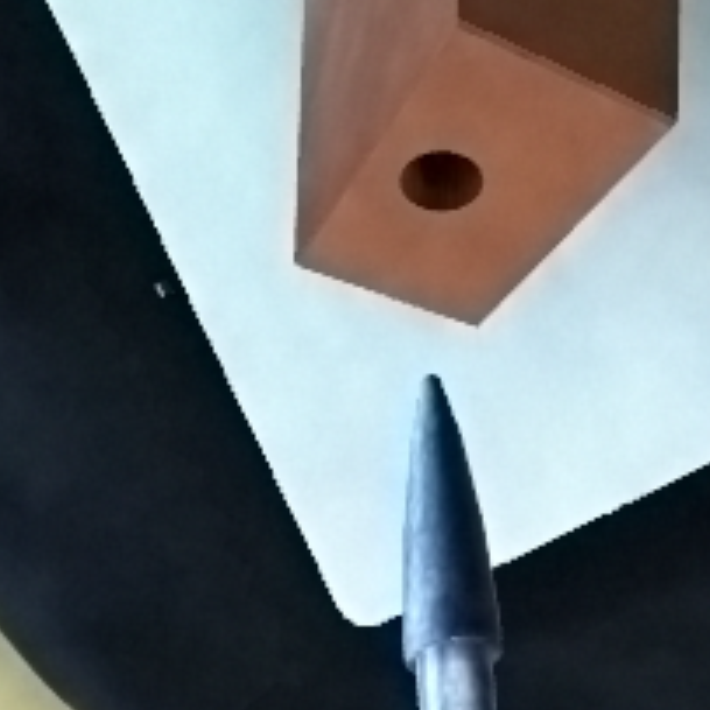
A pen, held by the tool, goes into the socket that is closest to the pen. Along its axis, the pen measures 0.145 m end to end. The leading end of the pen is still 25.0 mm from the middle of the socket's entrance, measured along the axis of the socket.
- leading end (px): (430, 380)
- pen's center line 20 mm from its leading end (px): (446, 566)
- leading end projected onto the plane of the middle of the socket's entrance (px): (437, 144)

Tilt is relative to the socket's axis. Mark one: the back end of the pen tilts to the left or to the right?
right

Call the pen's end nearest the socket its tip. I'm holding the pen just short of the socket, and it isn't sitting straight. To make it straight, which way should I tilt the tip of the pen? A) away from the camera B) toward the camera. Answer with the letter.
B

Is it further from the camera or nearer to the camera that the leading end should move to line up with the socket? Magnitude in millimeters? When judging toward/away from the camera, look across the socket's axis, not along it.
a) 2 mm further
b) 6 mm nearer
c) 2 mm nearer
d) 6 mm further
d
